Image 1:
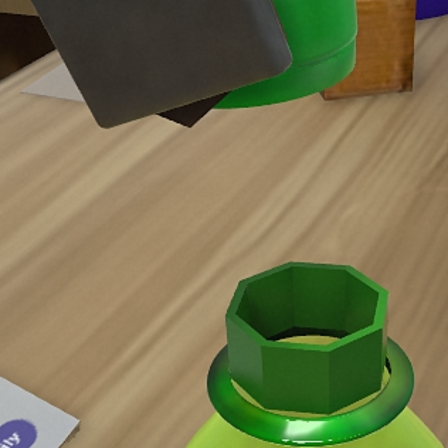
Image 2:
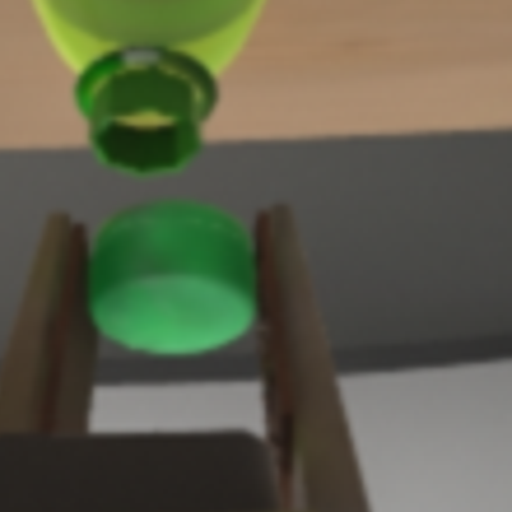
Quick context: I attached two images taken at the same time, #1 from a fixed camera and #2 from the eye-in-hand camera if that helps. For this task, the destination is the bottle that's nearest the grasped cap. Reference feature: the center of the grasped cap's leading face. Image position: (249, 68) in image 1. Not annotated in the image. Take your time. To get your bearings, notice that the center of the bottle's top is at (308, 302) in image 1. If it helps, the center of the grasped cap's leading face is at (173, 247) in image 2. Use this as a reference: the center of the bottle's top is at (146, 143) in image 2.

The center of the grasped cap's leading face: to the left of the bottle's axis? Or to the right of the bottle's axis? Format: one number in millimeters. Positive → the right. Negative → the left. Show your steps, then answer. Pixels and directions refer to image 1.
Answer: Leading end at (249, 68), bottle at (308, 302)
Gap along the axis ≈ 32.1 mm
Pushed straight on, it lands at (260, 271)
Its miss has a component of 46.0 px to the left
Scale that way ≈ 6.59 px/mm
Offset = 46.0 / 6.59 = 7.0 mm
So: -7.0
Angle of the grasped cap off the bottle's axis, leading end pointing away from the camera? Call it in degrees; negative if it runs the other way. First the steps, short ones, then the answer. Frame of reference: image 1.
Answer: If it were straight, the grasped cap would be seen about 71° from end-on
It's seen about 72° from end-on
Its tail end leans 72 - 71 = 1° further from the camera, so its leading end points nearer to the camera
So: -1
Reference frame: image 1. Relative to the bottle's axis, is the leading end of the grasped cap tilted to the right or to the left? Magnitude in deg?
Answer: right, 3 degrees
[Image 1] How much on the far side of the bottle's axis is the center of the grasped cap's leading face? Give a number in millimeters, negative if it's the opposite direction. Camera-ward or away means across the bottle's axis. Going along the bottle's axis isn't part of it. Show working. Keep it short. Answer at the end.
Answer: Image 1: leading end at (249, 68), bottle at (308, 302)
Image 2: leading end at (173, 247), bottle at (146, 143)
Let g be the gap along the axis, d the offset away from image 1's camera, and s the offset to the right in image 1
s ≈ -7.0 mm
In image 1 it looks 32.1 mm out along the axis: 0.84 g + 0.55 d + 0.02 s = 32.1
In image 2 it looks 5.2 mm across the axis (right is positive): 0.88 d + 0.47 s = 5.2
Solving: g = 32.1 mm, d = 9.6 mm
So: 9.6
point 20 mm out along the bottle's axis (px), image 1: (305, 179)
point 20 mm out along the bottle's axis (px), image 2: (145, 222)
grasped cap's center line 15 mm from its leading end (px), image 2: (172, 317)
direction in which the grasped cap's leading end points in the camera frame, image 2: [-0.02, -0.73, 0.69]
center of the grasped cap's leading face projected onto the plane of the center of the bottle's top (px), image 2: (171, 112)
